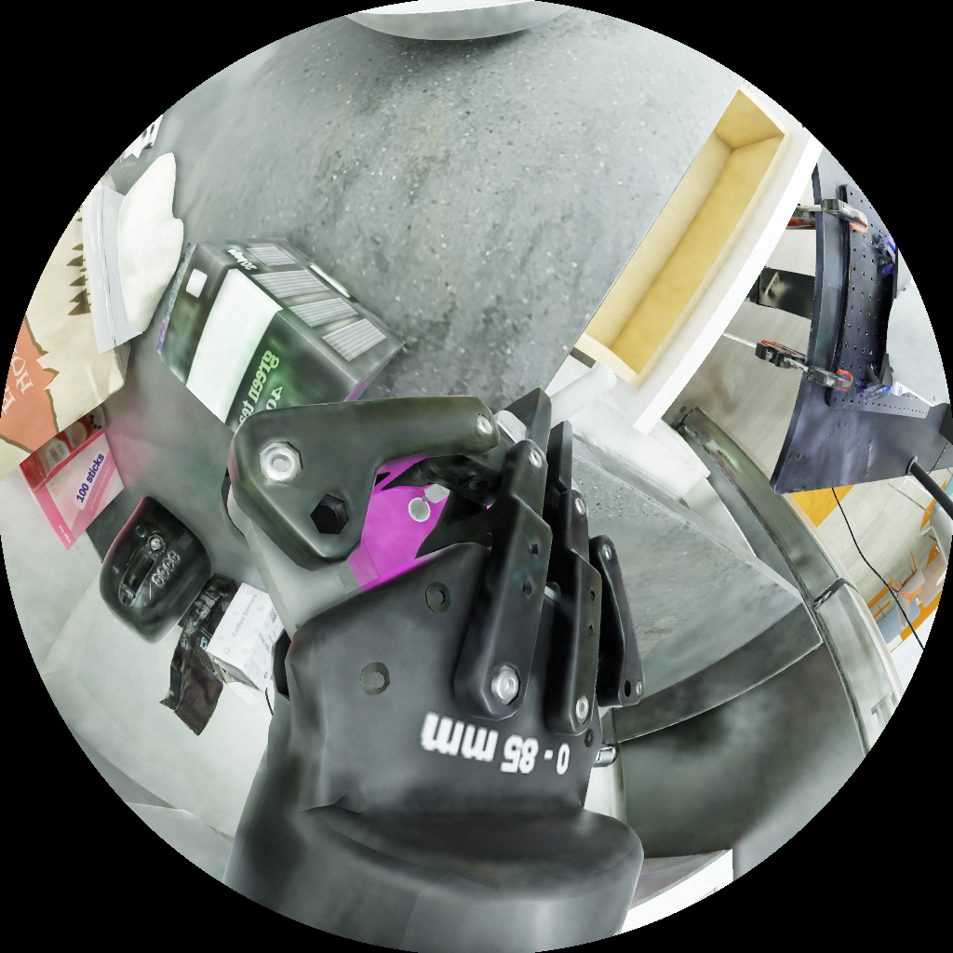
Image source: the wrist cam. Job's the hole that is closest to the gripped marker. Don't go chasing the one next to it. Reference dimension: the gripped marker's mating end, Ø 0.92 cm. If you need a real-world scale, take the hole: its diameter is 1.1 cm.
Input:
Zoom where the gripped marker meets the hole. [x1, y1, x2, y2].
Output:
[370, 450, 470, 550]
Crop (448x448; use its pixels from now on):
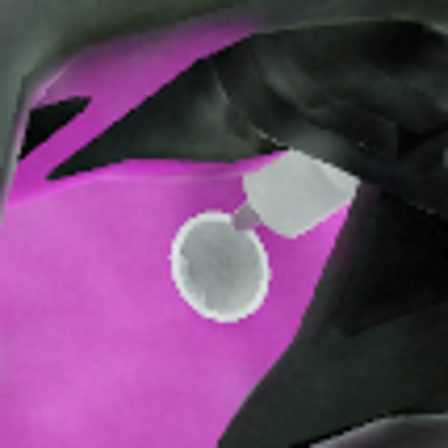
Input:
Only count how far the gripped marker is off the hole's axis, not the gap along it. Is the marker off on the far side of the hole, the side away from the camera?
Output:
No
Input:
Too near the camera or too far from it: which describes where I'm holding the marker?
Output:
Too near the camera.
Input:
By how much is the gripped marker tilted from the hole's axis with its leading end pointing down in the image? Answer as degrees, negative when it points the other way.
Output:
6
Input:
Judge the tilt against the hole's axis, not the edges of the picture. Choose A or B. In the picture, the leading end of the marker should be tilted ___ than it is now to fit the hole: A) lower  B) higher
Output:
B
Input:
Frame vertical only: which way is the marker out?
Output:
Toward the top
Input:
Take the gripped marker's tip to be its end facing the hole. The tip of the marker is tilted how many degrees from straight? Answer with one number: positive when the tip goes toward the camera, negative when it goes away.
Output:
+17°
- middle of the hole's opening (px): (221,266)
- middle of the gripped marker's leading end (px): (235,226)
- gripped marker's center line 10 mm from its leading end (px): (296,183)
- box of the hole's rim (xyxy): [178, 219, 262, 313]
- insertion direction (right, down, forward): [-0.62, 0.31, 0.73]
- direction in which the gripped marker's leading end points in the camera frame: [-0.73, 0.48, 0.48]
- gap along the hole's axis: 10.9 mm
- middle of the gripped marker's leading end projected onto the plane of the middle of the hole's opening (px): (188,250)
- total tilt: 18°
